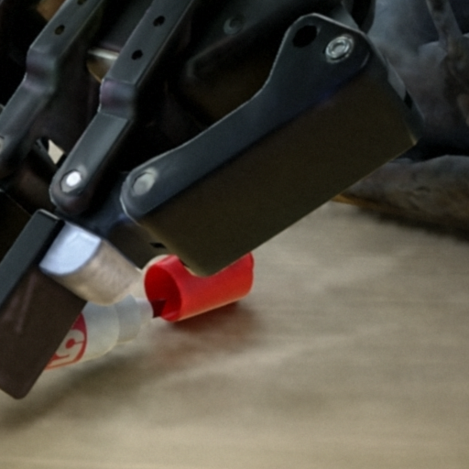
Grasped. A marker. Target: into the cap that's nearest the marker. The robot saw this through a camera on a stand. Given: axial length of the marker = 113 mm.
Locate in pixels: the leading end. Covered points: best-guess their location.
[164, 303]

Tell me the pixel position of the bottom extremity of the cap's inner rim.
[174, 318]

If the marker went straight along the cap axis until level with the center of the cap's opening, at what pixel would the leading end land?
[166, 302]

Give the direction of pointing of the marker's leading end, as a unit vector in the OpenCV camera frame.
[0.75, -0.12, 0.65]

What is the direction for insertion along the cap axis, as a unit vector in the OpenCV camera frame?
[0.74, -0.29, 0.61]

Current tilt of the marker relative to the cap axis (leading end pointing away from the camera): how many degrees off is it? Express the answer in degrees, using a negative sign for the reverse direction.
4

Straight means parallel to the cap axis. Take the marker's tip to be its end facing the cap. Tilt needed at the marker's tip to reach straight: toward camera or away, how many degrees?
Toward, 4°

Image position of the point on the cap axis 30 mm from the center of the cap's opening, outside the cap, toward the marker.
[69, 333]

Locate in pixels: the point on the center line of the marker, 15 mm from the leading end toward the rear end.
[117, 313]

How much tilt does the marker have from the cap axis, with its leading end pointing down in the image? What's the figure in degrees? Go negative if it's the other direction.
9

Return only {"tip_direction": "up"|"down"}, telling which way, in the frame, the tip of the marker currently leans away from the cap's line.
{"tip_direction": "down"}

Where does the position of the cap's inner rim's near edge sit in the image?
[178, 286]
